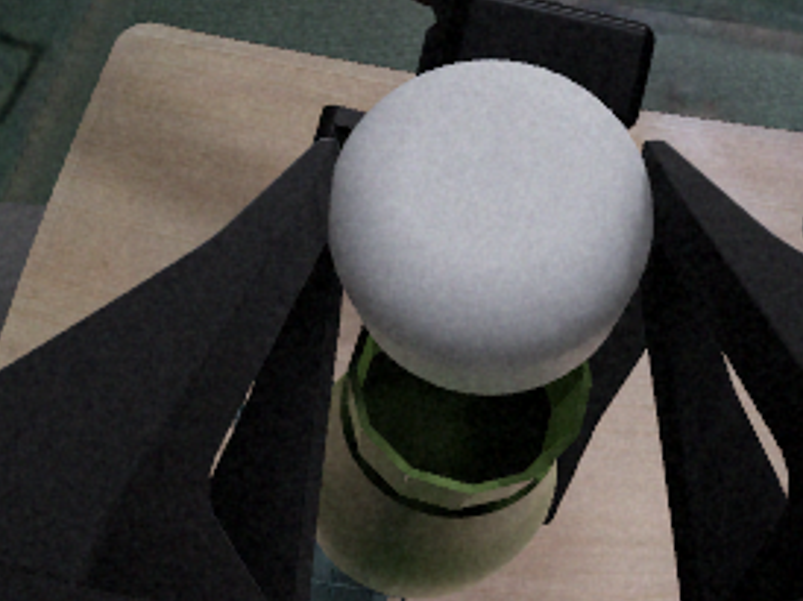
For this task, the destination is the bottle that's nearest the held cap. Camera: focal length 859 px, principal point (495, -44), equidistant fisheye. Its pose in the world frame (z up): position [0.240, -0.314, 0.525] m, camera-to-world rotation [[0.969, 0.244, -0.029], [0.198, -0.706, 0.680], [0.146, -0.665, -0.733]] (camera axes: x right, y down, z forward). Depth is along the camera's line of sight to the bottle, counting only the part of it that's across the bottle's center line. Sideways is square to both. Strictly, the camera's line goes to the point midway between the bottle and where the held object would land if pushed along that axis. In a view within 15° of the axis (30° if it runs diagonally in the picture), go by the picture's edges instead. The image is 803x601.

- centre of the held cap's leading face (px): (489, 255)
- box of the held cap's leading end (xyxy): [346, 129, 631, 395]
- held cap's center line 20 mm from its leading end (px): (491, 209)
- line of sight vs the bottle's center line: 16 degrees
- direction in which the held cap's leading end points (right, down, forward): [-0.02, 0.61, 0.79]
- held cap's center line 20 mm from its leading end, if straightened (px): (510, 199)
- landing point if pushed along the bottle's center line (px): (481, 275)
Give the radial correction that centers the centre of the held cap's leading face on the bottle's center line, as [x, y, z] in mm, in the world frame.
[2.0, -16.7, 0.0]
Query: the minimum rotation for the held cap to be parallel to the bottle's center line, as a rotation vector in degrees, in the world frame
[-6, 6, 0]
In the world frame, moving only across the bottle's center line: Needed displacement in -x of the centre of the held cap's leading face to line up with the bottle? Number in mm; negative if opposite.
-2.0
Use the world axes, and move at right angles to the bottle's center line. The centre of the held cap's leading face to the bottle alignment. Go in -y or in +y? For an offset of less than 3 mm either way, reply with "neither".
-y
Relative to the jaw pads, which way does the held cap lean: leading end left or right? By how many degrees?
1 degree left
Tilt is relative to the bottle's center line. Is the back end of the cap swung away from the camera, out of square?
No
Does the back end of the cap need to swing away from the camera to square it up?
Yes
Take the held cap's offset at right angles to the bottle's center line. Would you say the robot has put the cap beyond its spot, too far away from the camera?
Yes
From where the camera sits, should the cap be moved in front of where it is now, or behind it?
in front
